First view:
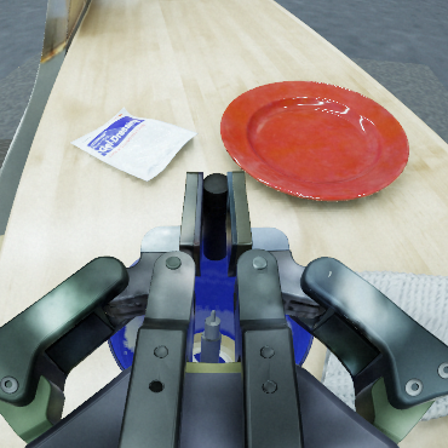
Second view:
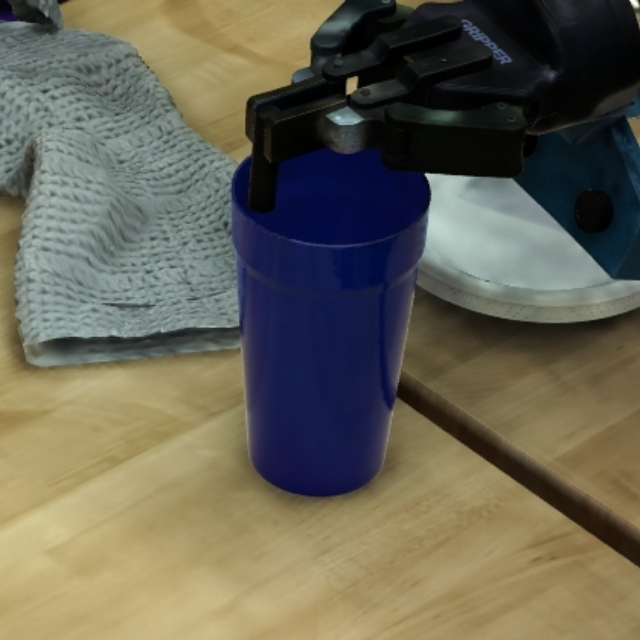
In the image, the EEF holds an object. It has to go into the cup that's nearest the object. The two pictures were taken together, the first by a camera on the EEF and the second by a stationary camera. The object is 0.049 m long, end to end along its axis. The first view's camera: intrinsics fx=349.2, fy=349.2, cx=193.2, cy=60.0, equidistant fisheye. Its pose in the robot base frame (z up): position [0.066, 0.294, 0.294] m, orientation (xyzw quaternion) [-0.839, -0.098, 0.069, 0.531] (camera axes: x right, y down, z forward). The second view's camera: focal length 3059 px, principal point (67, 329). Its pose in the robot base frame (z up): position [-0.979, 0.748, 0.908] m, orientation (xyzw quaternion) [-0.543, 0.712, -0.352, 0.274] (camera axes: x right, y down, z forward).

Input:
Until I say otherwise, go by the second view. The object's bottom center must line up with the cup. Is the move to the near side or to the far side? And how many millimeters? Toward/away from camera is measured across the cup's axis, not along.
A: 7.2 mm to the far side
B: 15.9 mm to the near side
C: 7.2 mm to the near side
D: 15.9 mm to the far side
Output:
D

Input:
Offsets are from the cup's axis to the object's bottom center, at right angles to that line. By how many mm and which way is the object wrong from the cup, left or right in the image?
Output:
29.6 mm left

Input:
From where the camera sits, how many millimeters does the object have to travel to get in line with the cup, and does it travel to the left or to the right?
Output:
29.6 mm, to the right

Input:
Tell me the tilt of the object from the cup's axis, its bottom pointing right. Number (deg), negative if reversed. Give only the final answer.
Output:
-2
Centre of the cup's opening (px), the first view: (210, 314)
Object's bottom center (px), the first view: (215, 250)
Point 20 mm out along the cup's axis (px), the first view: (212, 294)
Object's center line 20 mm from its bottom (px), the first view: (216, 226)
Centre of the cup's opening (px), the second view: (330, 188)
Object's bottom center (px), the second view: (261, 205)
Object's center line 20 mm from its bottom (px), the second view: (264, 167)
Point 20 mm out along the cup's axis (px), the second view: (333, 150)
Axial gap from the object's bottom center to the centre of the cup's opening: 0.7 mm
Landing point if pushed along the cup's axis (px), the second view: (261, 206)
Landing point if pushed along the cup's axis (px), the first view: (215, 251)

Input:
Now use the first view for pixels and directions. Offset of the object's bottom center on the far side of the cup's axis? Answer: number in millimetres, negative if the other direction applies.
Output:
33.6

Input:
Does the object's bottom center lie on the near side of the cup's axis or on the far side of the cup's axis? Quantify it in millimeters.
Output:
33.6 mm to the far side
